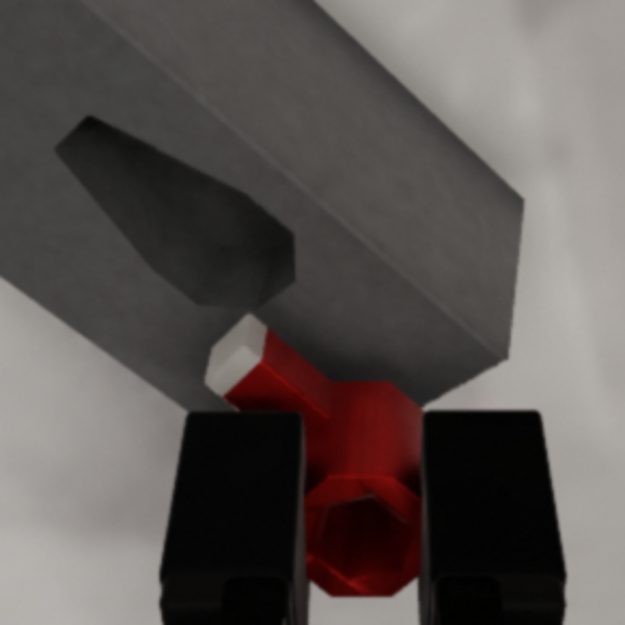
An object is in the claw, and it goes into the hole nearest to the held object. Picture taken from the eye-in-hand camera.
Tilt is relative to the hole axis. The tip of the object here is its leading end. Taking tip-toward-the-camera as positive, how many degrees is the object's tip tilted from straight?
-18 degrees
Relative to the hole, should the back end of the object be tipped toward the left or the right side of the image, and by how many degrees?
Toward the left side, 3 degrees
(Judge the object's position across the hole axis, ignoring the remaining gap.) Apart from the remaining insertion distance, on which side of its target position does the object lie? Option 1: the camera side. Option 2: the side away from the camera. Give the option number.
2
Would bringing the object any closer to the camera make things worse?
No
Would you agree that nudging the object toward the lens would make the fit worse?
No
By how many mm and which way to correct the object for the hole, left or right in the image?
17 mm left
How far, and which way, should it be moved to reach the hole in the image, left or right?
17 mm left
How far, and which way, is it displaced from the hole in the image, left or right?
17 mm right
